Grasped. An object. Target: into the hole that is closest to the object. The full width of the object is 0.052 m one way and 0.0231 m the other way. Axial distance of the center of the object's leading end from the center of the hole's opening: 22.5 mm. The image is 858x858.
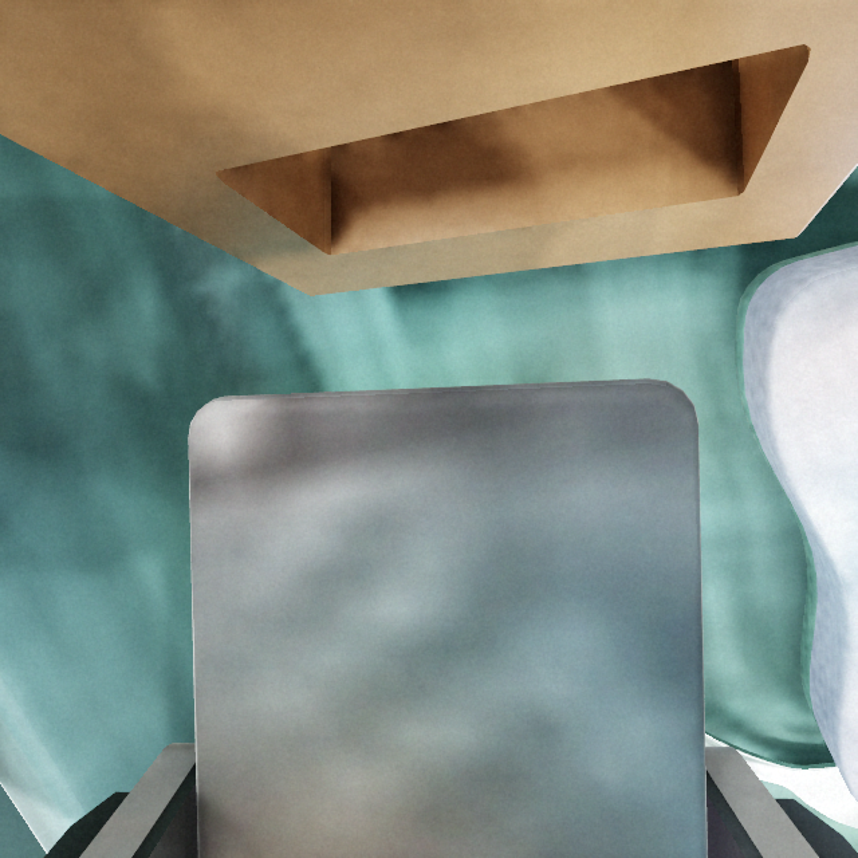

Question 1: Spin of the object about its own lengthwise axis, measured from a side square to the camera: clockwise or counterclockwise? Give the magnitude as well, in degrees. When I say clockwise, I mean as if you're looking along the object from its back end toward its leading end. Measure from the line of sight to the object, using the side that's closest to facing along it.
15° counterclockwise
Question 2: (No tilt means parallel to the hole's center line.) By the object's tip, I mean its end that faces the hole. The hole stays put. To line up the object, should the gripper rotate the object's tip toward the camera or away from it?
Rotate the tip 3° away from the camera.
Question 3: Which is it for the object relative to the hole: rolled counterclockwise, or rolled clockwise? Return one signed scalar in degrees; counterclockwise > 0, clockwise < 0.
-2
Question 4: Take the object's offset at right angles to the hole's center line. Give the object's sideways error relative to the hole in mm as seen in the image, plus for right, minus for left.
-6.3 mm
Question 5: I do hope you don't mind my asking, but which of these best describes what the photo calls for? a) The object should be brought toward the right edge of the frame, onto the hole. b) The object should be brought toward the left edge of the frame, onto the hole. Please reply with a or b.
a
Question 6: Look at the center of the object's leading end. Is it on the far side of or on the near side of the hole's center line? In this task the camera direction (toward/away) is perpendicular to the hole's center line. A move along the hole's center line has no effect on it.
Far side
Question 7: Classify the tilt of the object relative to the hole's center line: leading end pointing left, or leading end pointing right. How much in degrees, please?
0°
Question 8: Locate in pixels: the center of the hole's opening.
[490, 184]
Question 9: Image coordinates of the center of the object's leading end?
[438, 393]
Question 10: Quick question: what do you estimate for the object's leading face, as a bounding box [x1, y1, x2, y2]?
[190, 374, 689, 404]
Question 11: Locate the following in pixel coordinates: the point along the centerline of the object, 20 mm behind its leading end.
[441, 565]
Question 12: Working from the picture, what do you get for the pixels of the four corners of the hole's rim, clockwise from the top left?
[209, 172], [818, 41], [742, 195], [328, 255]
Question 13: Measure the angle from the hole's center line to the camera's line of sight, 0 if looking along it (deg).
63
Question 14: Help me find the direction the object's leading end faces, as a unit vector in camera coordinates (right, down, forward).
[-0.02, -1.00, 0.00]
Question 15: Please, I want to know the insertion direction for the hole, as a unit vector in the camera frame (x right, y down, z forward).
[-0.01, -1.00, 0.05]
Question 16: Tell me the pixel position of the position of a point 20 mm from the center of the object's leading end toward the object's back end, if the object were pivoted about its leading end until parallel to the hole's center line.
[440, 567]
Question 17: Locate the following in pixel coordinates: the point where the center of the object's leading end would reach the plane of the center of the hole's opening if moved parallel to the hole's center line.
[435, 205]
